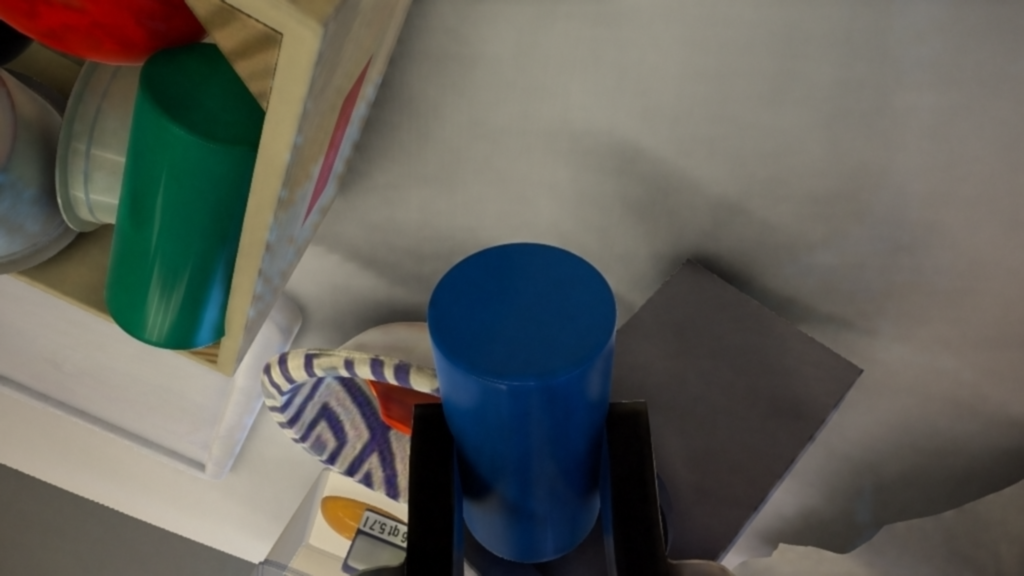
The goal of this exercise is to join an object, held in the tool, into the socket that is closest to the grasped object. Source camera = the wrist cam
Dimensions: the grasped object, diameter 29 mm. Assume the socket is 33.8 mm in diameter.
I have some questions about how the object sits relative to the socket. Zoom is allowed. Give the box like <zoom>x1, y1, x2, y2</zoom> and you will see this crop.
<zoom>270, 66, 780, 576</zoom>
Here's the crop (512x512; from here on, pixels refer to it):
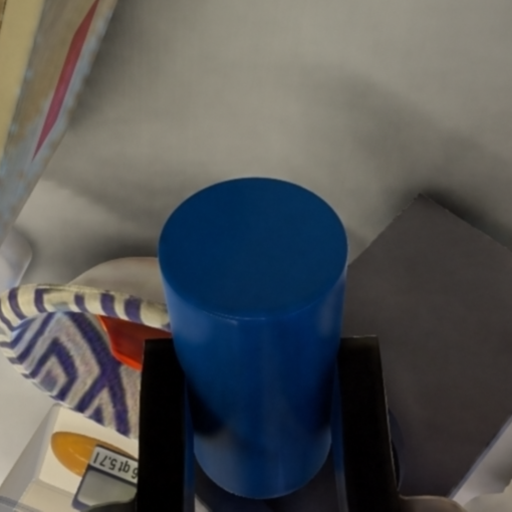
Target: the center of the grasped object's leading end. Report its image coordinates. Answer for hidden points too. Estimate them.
(261,432)
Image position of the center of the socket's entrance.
(325,449)
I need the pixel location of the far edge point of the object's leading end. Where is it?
(262,372)
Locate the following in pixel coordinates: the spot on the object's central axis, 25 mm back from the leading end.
(258,366)
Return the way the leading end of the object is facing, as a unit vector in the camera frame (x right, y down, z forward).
[0.04, 0.69, 0.73]
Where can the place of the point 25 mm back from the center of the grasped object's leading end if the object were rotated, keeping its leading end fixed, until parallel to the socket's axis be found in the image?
(256,385)
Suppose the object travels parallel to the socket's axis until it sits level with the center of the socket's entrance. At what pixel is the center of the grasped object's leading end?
(262,441)
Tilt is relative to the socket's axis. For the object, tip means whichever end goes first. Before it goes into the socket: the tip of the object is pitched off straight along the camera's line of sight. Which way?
Toward the lens
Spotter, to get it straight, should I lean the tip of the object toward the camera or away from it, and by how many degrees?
Away from the camera, 9°
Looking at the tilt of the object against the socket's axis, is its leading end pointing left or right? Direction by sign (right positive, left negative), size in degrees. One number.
-1
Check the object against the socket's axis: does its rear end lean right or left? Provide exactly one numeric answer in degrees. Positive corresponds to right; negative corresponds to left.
1
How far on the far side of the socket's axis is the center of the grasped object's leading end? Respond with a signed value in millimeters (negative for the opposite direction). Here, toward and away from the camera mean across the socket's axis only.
2
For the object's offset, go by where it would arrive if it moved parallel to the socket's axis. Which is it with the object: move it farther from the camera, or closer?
Move it closer to the camera, 2 mm.
